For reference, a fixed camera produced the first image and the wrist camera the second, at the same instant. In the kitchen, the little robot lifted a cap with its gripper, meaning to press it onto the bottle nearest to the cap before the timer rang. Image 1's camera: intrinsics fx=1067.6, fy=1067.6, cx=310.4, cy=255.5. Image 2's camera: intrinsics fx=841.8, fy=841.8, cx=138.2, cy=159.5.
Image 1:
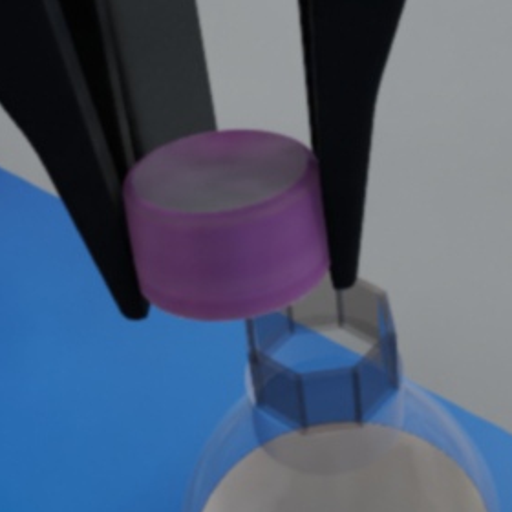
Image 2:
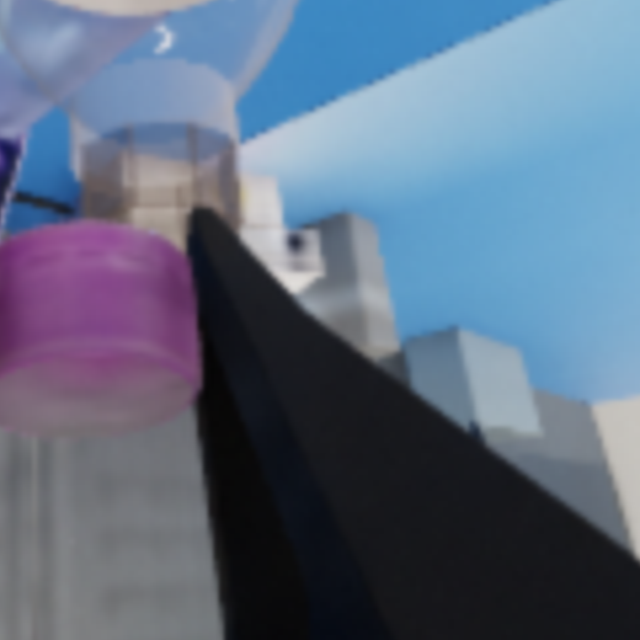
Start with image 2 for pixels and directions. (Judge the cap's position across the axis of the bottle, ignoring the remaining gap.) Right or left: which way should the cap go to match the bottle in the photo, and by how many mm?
Right, 11.6 mm
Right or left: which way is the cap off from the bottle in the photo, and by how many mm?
Left, 11.6 mm
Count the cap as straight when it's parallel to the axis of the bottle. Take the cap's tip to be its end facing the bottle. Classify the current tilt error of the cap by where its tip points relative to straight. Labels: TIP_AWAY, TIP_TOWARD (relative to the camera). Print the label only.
TIP_AWAY
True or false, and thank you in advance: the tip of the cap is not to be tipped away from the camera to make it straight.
True
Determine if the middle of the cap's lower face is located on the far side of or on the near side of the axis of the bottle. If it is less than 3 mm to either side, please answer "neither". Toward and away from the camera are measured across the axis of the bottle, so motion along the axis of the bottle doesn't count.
Near side
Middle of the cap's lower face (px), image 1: [234, 266]
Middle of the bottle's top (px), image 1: [318, 321]
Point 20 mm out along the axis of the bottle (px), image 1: [308, 225]
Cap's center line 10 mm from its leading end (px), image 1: [226, 210]
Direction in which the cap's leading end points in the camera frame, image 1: [0.09, 0.85, 0.52]
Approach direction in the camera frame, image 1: [0.08, 0.73, 0.68]
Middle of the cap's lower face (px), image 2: [82, 281]
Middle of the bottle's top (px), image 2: [162, 235]
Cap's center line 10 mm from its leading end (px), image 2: [84, 349]
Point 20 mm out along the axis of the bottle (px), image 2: [172, 370]
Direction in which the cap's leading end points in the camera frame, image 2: [-0.07, -0.79, 0.61]
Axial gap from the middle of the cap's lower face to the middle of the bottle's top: 8.6 mm
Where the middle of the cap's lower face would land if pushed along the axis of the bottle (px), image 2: [80, 223]
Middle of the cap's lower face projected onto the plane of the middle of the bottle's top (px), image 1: [241, 305]
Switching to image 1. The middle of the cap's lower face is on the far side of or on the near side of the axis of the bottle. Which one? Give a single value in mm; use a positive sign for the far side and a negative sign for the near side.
+6.0
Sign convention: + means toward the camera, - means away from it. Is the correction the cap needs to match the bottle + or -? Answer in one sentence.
The correction is +.
